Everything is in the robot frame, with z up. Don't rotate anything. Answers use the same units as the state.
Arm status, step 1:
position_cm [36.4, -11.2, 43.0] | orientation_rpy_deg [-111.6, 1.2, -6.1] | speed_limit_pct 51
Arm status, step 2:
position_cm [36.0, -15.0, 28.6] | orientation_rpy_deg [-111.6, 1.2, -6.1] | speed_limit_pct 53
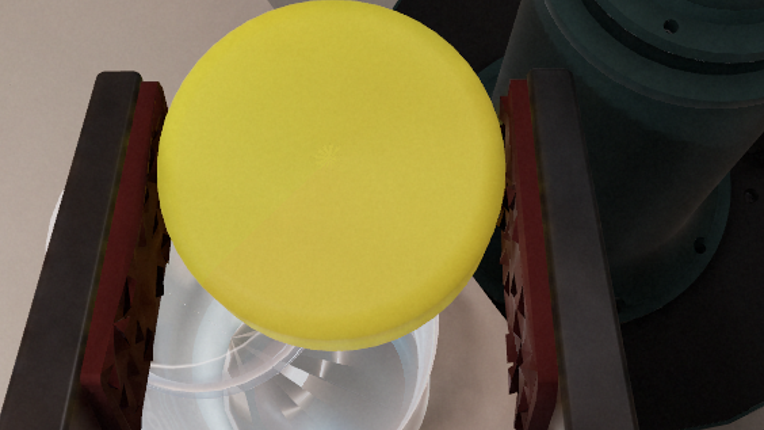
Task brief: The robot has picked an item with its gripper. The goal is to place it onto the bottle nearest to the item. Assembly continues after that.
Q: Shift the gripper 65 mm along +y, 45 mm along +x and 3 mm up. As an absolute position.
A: [40.5, -8.5, 28.9]
